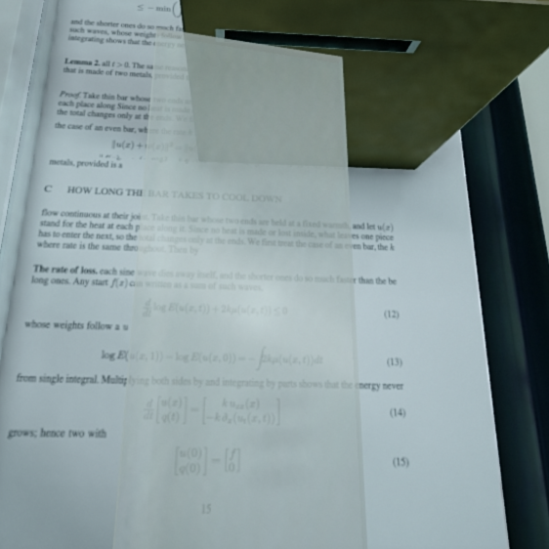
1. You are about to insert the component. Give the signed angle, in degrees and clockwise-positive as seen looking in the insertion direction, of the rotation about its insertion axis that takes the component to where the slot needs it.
-6°
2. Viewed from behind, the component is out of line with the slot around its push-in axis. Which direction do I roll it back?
Counterclockwise
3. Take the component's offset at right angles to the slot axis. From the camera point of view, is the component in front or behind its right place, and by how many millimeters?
In front, 3.8 mm
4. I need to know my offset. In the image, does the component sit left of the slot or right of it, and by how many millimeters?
Left of it, 15.3 mm
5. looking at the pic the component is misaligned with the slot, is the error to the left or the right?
to the left
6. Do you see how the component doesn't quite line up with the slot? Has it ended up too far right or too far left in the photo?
It's ended up too far left.
